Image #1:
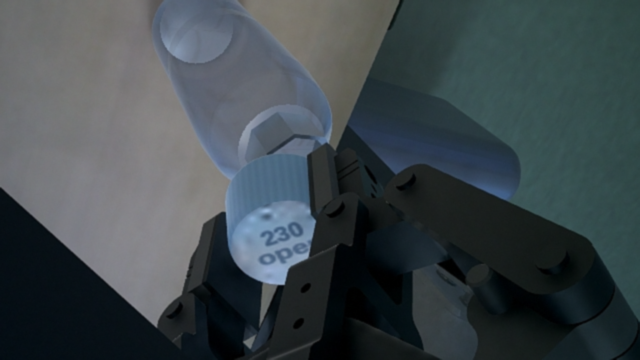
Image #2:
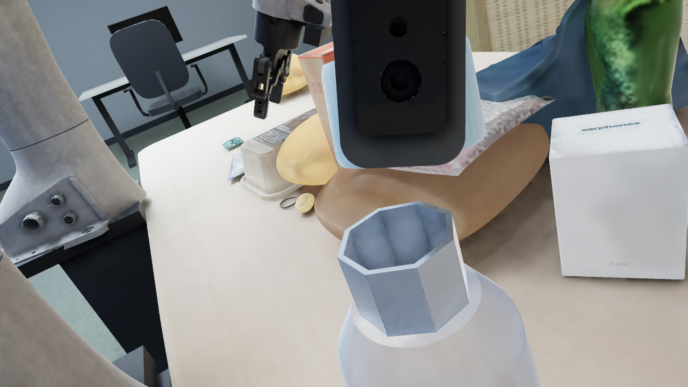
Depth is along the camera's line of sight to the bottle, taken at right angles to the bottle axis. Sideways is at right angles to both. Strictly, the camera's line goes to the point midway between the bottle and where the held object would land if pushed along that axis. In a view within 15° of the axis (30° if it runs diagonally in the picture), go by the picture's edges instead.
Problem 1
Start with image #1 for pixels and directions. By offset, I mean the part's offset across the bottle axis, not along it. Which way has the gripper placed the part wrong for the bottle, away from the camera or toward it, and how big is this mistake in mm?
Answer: Toward the camera, 6.8 mm.
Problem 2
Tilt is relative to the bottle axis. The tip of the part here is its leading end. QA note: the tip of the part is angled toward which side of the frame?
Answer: Right
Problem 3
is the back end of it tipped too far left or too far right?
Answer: left
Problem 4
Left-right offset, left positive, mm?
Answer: 9.9 mm
